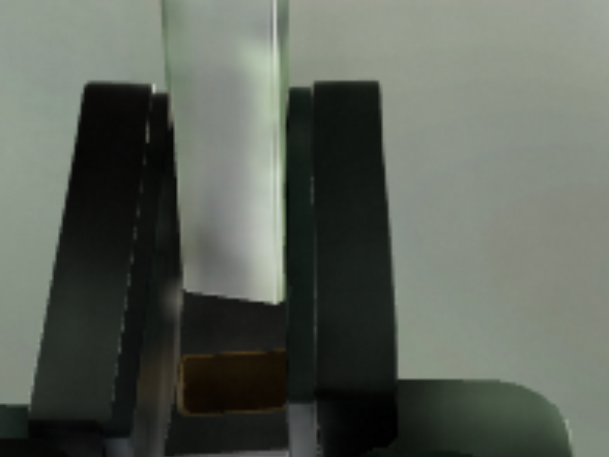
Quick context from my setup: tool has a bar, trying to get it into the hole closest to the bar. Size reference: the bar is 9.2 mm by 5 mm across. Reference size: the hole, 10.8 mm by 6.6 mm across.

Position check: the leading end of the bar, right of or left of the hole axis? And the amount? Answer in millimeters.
0.2 mm left
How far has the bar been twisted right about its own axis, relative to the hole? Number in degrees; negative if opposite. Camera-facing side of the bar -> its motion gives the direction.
-15.0
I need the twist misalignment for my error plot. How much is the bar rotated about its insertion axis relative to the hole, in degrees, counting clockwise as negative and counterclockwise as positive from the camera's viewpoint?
-15.0°
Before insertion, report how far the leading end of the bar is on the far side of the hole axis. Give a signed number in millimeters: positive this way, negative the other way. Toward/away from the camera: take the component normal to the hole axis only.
+2.3
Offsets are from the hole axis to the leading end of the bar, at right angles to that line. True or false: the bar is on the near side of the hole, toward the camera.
False
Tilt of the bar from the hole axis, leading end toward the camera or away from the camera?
away
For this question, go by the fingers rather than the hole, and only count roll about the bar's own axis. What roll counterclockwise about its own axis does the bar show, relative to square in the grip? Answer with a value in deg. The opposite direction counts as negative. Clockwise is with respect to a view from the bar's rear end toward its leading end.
-10.7
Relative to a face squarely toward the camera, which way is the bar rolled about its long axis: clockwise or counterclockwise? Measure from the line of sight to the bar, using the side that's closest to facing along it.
clockwise
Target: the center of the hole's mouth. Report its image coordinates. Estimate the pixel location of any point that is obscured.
(243, 382)
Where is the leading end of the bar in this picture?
(236, 279)
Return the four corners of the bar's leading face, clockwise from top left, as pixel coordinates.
(190, 251), (295, 265), (284, 307), (177, 293)
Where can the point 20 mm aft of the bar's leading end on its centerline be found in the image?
(229, 102)
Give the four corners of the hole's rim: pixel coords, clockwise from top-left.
(180, 358), (302, 350), (308, 406), (183, 414)
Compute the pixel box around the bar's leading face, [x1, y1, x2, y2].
[177, 251, 295, 307]
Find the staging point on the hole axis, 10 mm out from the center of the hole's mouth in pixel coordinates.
(239, 300)
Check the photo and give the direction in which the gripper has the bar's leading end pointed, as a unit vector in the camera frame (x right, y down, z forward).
[0.05, 0.77, 0.63]
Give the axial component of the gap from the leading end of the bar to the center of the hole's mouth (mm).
10.3
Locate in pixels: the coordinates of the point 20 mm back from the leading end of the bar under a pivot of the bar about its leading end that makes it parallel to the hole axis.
(227, 97)
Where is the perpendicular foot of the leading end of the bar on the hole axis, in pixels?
(239, 298)
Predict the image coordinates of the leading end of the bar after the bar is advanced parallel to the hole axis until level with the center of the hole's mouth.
(241, 363)
